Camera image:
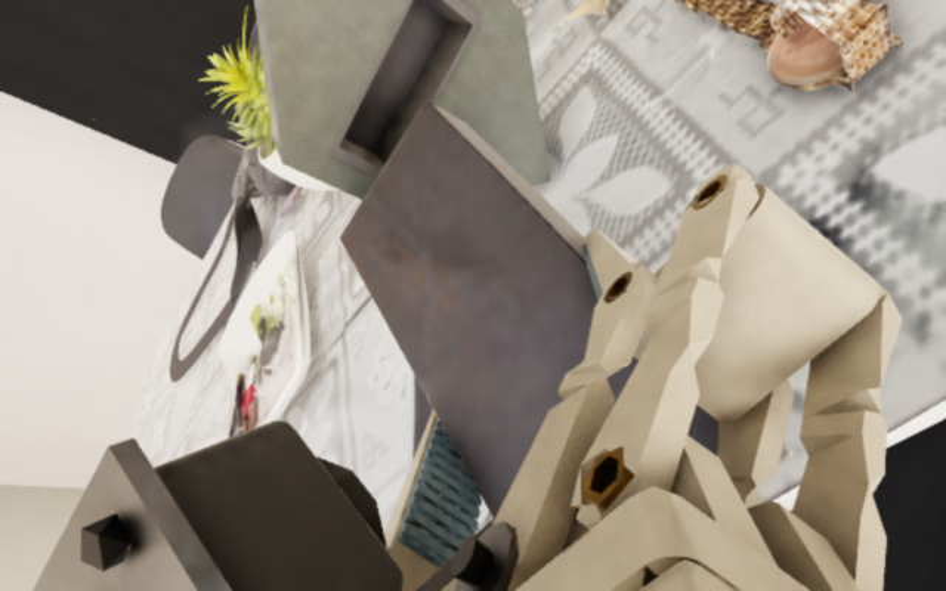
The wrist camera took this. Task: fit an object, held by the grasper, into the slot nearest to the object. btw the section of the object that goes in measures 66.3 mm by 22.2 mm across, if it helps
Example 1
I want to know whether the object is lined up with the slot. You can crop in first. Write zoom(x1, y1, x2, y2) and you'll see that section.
zoom(190, 0, 760, 570)
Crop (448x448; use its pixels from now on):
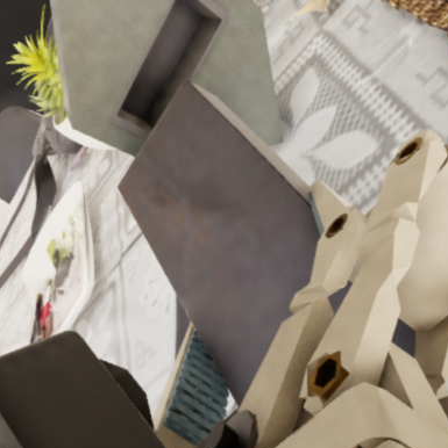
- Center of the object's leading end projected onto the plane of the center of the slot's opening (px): [151, 125]
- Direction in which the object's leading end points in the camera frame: [-0.49, -0.68, 0.54]
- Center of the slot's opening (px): [169, 68]
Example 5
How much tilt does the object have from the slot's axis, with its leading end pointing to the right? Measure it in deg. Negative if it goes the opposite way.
-6.1
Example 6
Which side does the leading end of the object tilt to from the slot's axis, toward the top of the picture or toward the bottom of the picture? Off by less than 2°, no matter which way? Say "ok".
Up
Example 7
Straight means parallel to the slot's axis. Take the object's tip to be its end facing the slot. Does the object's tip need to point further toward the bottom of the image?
Yes
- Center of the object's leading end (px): [165, 142]
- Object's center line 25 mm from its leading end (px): [186, 171]
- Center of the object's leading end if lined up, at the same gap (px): [186, 79]
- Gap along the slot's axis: 27 mm
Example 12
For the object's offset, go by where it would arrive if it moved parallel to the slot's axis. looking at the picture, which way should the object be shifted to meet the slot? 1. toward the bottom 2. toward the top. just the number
2
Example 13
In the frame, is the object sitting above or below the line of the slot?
Below
